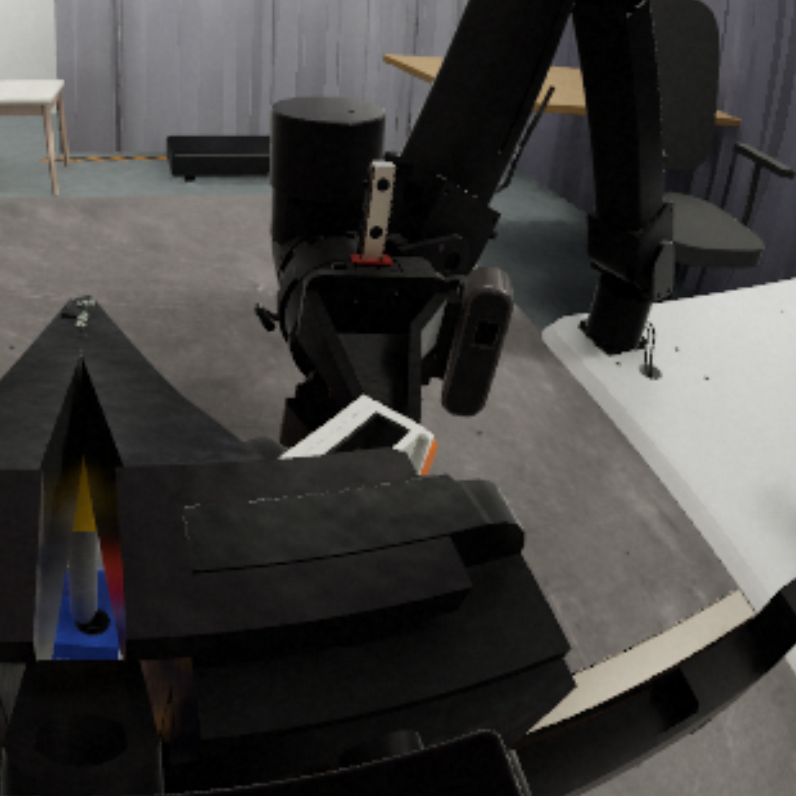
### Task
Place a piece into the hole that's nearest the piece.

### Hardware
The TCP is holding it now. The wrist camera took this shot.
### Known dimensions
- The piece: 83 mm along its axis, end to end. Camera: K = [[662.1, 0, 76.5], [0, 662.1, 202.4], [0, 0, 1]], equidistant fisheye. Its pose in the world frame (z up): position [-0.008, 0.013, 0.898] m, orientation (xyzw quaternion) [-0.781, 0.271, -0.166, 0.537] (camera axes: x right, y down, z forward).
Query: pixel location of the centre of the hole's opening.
(92, 621)

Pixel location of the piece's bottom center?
(83, 618)

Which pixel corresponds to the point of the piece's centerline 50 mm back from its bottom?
(81, 509)

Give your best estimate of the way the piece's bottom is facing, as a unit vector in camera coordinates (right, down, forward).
[0.02, 0.90, 0.43]

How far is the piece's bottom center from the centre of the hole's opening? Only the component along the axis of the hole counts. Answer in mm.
1.0 mm

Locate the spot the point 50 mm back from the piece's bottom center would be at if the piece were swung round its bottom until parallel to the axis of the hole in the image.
(77, 497)

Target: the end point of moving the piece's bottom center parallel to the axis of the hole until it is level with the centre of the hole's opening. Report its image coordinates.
(83, 619)

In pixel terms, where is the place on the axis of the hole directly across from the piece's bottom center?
(92, 620)

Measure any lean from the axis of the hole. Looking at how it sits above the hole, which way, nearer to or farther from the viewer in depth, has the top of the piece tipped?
Toward the viewer

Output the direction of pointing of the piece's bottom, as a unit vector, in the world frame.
[0.03, 0.06, -1.00]

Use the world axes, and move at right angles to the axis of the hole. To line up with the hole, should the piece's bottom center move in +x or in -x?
+x

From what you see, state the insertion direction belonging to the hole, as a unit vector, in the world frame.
[0.00, 0.00, -1.00]

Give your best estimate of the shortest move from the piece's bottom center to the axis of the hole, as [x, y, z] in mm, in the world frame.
[1.5, -2.0, 0.0]
